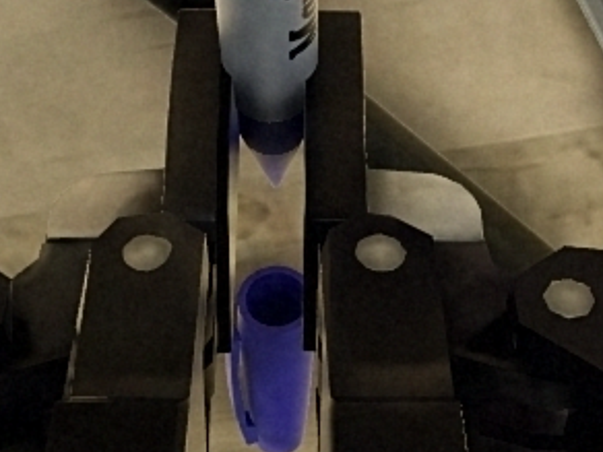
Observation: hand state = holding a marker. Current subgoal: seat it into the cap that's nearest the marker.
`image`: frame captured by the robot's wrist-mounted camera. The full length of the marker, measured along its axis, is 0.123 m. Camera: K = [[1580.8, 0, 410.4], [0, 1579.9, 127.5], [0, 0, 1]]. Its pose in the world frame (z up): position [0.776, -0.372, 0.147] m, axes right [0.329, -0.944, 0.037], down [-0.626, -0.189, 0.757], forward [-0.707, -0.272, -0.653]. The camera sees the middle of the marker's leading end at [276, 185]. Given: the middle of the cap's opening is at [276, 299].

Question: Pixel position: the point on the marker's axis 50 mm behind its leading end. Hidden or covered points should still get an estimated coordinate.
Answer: [267, 6]
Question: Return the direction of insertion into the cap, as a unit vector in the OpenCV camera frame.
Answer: [-0.06, 0.58, 0.81]
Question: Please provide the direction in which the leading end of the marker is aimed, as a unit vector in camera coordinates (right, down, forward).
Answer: [-0.06, 0.42, 0.90]
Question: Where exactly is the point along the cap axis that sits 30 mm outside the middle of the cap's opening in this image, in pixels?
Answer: [274, 191]
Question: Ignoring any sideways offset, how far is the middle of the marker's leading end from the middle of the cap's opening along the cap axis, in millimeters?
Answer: 29 mm
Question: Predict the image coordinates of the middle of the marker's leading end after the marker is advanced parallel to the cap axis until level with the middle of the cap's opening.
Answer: [278, 288]
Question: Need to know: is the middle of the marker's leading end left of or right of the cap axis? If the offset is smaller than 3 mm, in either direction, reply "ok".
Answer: ok
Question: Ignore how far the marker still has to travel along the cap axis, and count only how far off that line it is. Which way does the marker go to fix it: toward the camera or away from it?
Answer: Toward the camera, 2 mm.
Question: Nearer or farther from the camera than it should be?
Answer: farther
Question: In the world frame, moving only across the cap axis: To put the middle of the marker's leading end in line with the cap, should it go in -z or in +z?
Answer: +z
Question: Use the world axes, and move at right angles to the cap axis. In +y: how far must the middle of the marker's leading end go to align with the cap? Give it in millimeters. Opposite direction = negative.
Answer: 0
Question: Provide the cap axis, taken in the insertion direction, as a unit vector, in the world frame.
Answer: [-0.96, -0.27, -0.10]
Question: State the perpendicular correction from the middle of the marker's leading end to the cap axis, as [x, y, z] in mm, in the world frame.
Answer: [-0.2, 0.2, 1.9]
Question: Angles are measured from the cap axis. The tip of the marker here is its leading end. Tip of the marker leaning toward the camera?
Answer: No
